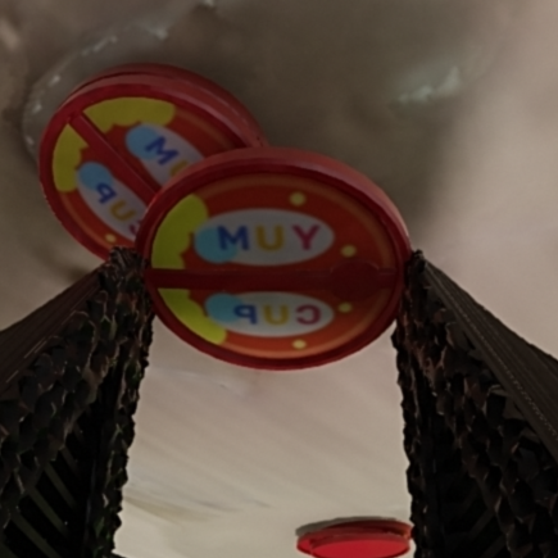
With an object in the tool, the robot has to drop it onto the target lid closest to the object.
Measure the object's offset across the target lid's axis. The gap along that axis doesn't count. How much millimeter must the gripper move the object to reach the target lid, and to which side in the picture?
26.3 mm to the left
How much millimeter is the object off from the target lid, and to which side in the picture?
26.3 mm to the right
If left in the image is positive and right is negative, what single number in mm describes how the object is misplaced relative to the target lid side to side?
-26.3 mm
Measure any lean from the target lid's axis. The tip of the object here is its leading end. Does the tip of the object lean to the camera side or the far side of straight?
It leans to the far side, by 5°.
